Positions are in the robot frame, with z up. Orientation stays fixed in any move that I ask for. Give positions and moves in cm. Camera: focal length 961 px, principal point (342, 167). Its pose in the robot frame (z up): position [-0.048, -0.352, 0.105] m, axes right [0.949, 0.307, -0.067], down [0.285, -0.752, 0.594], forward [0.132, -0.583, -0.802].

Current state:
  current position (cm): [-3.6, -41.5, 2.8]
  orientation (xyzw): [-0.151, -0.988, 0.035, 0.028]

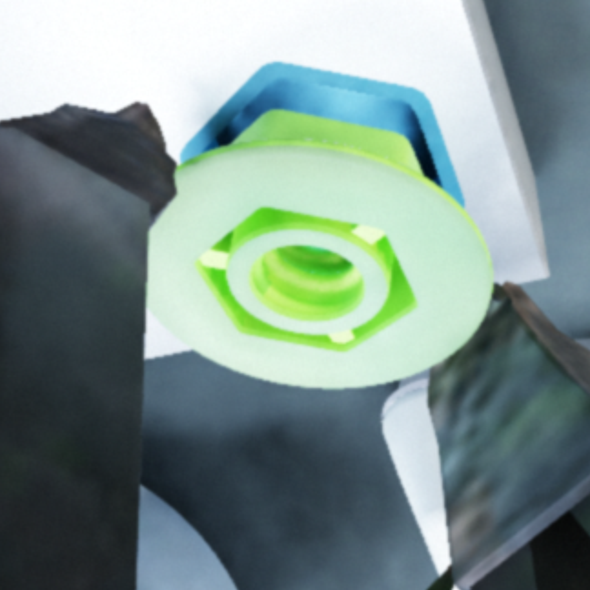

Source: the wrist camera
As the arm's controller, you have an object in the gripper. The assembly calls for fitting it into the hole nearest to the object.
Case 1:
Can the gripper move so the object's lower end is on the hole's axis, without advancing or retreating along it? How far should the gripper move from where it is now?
[0.0, 0.0, 0.0]
